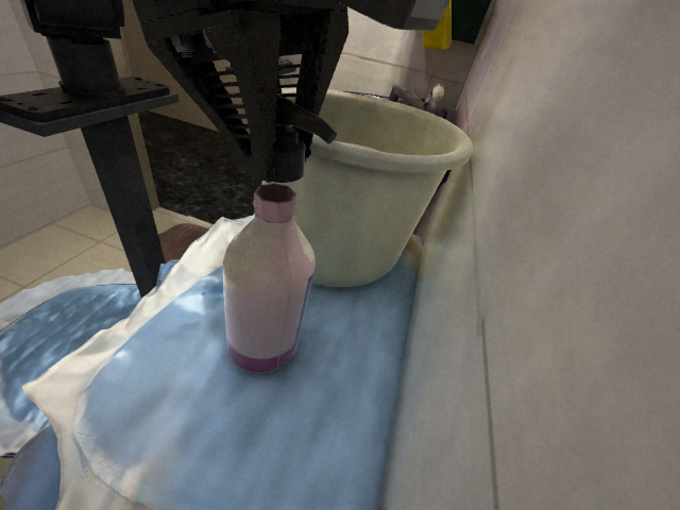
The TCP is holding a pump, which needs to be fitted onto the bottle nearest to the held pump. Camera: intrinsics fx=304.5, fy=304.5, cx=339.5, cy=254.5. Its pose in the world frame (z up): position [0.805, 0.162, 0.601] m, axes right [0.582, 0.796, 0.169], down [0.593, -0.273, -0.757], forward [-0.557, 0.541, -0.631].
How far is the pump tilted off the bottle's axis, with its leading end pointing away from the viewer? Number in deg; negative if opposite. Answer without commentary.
1
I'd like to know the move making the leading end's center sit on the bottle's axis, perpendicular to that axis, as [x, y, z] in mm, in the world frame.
[5.6, -4.4, 0.0]
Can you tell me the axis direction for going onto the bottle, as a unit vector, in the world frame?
[0.00, 0.00, -1.00]
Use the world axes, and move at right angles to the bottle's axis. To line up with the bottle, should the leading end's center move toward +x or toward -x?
+x
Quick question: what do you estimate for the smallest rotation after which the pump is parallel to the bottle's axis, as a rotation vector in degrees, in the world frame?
[-2, 1, 0]
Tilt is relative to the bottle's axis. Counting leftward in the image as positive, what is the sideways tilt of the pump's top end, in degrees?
2°
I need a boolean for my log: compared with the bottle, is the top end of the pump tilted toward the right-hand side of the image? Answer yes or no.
no
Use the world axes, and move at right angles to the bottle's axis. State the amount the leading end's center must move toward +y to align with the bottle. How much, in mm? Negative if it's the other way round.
-4.4
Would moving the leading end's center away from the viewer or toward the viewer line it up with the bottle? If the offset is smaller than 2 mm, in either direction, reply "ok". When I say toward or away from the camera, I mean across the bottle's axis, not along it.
toward
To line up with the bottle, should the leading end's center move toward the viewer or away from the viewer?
toward
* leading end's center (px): x=278, y=171
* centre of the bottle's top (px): x=275, y=192
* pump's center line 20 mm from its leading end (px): x=278, y=138
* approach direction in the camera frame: [-0.17, 0.76, 0.63]
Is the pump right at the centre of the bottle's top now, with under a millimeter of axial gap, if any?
no
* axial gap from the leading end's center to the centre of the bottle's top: 11.2 mm
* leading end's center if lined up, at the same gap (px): x=276, y=176
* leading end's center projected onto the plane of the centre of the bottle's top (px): x=278, y=187
